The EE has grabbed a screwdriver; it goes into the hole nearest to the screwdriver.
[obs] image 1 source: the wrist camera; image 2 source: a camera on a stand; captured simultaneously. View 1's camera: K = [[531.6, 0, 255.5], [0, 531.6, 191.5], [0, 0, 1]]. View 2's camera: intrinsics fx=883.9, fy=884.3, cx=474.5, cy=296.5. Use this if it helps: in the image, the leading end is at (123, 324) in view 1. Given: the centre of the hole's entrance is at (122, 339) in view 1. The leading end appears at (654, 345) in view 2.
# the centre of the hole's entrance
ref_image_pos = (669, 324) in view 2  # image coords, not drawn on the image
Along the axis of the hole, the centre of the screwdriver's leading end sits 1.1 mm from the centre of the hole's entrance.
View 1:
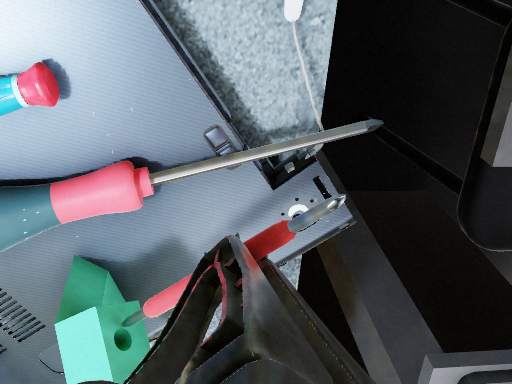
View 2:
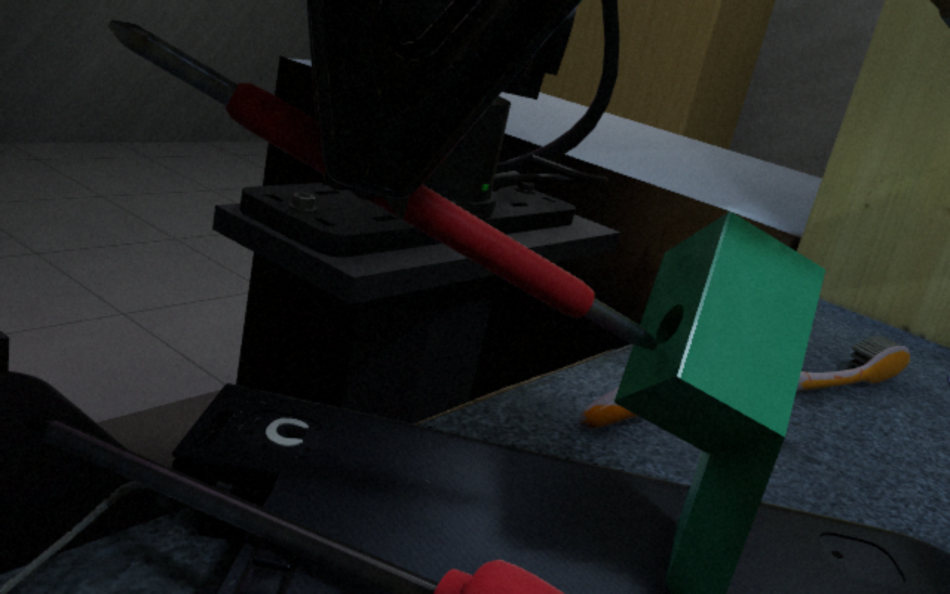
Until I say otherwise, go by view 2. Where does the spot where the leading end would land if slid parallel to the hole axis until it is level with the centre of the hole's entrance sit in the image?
(659, 348)
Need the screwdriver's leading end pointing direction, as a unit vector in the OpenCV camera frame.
[0.82, 0.46, 0.35]
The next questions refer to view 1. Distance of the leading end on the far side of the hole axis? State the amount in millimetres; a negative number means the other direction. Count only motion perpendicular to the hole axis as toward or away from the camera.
1.5
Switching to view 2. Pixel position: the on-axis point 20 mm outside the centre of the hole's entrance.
(578, 272)
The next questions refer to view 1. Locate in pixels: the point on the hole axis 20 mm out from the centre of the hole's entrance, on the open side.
(162, 324)
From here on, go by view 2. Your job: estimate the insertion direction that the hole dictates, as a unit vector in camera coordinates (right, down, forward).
[0.86, 0.47, 0.18]
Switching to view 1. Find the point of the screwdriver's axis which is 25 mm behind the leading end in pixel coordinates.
(164, 301)
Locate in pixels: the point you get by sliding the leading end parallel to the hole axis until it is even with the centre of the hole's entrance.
(121, 325)
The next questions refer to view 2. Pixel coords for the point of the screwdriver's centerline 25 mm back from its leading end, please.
(546, 281)
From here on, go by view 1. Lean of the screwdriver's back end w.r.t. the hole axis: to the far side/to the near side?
Near side
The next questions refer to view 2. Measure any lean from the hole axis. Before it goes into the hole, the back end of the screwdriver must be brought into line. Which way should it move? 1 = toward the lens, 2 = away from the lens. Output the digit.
2
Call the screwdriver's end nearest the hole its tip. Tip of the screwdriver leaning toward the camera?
No
